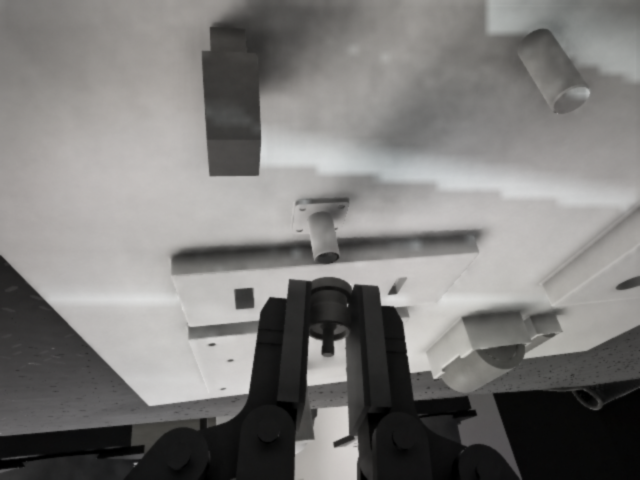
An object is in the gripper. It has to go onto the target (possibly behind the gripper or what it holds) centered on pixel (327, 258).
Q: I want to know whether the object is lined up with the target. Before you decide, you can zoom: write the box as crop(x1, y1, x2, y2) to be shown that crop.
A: crop(280, 250, 430, 400)
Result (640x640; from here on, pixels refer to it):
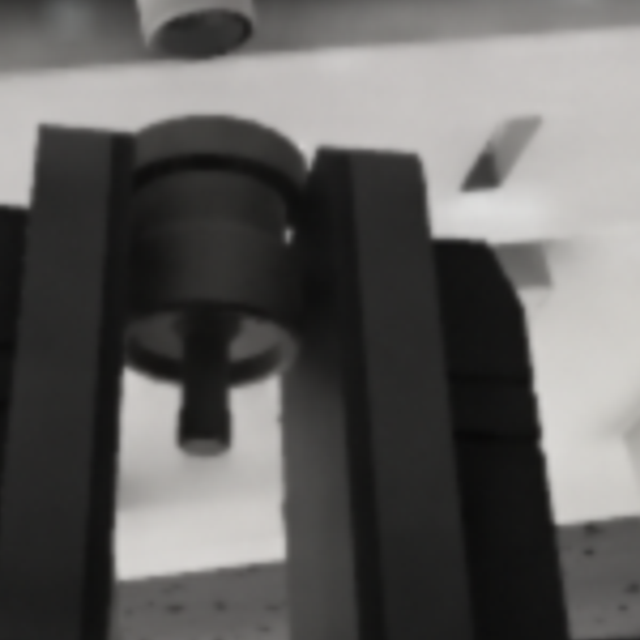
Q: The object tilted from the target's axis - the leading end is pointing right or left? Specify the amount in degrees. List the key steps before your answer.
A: Leading end at [208, 165]
20 mm back along its center line: [204, 418]
If it were straight, that would be at [255, 426]
The difference has a component of 48.0 px left
At about 14.57 px/mm, that's 48.0 / 14.57 = 3.3 mm
Its tail end leans asin(3.3 / 20) = 9° that way, so its leading end points right
So: Right, 9°
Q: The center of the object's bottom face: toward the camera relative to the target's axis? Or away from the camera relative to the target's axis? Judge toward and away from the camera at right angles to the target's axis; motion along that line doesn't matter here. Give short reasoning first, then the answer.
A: Leading end at [208, 165], target at [201, 36]
Gap along the axis ≈ 7.2 mm
Pushed straight on, it lands at [193, 80]
Its miss has a component of 42.0 px away from the camera
Scale that way ≈ 6.14 px/mm
Offset = 42.0 / 6.14 = 6.8 mm
So: Away
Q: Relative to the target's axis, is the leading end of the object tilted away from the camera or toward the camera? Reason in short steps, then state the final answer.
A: If it were straight, the object would be seen about 66° from end-on
It's seen about 59° from end-on
Its tail end leans 66 - 59 = 7° toward the camera, so its leading end points away from the camera
So: Away
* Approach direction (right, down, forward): [-0.15, -0.85, 0.51]
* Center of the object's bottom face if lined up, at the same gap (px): [217, 123]
